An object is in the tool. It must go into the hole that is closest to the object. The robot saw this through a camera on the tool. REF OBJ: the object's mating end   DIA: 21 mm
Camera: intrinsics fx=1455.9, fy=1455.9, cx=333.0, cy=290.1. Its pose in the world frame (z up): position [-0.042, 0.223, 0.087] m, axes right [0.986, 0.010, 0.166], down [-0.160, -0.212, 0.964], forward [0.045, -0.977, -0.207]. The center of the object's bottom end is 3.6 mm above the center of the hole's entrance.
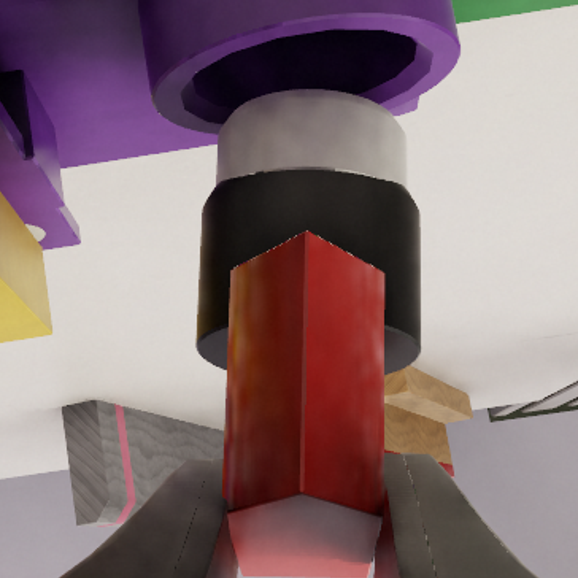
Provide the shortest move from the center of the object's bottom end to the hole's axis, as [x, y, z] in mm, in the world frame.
[0.0, 4.4, 0.0]

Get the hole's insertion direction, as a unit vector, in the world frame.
[0.00, 0.00, -1.00]

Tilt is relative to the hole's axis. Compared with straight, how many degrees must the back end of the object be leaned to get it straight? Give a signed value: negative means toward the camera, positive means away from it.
+8°

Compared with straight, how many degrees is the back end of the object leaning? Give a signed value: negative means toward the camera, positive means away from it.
-8°

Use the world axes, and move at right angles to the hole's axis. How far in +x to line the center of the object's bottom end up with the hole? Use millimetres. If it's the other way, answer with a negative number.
0.0

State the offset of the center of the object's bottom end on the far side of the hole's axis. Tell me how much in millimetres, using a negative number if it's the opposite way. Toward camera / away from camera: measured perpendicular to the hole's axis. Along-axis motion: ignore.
4.4

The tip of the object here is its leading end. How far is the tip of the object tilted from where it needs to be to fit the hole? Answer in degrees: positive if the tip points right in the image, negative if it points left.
+10°

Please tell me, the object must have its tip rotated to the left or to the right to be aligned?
To the left.
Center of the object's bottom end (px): [312, 126]
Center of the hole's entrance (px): [307, 81]
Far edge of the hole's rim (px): [314, 121]
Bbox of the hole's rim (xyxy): [186, 32, 427, 125]
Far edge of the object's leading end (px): [317, 164]
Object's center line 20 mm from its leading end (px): [309, 296]
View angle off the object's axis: 64°
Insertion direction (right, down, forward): [-0.17, -0.96, 0.21]
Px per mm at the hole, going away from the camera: 3.2
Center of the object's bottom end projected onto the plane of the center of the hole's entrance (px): [307, 95]
